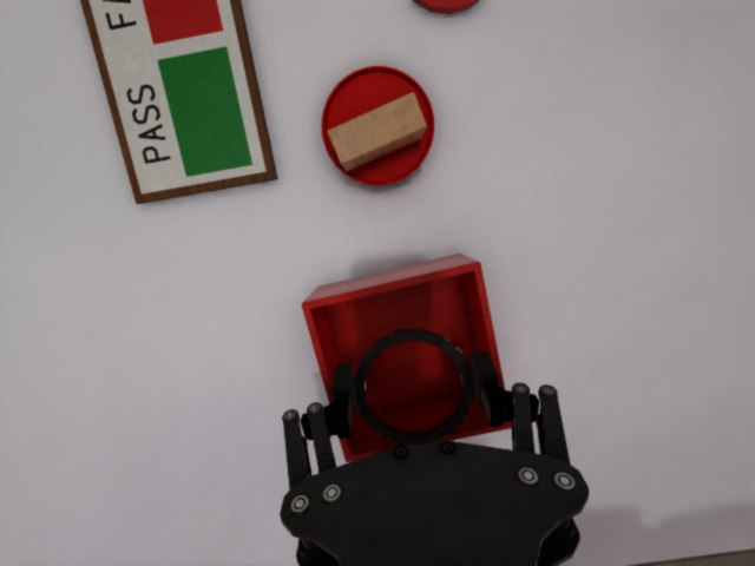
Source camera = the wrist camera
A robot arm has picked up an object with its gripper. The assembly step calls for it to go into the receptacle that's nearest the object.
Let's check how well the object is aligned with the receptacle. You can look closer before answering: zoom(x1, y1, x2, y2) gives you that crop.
zoom(190, 190, 560, 560)
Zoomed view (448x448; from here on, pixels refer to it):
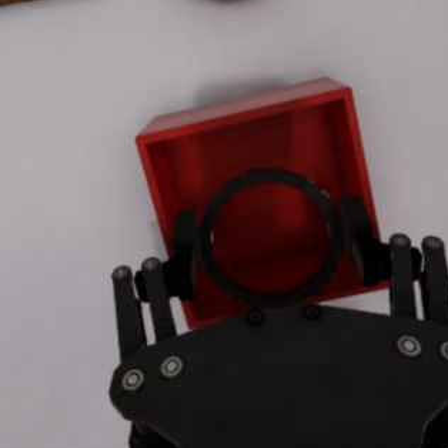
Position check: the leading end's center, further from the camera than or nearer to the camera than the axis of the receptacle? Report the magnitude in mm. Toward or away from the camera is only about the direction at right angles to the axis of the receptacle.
Further, 4 mm
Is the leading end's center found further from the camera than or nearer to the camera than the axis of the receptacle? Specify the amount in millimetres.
Further, 4 mm
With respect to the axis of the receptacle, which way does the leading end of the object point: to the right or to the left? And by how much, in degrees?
0 degrees
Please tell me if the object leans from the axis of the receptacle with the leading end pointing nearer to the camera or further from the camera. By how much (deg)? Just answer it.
Further, 5 degrees
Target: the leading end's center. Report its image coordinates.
(270, 235)
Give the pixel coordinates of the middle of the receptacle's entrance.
(265, 215)
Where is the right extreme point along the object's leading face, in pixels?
(340, 224)
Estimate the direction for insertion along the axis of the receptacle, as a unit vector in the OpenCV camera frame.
[0.02, -0.17, 0.98]
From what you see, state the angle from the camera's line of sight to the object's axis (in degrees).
21 degrees
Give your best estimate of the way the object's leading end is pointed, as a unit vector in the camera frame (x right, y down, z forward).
[0.04, -0.10, 0.99]
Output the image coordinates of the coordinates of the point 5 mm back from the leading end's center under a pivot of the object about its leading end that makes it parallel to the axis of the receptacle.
(271, 241)
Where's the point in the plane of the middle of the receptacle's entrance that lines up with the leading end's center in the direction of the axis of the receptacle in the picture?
(268, 224)
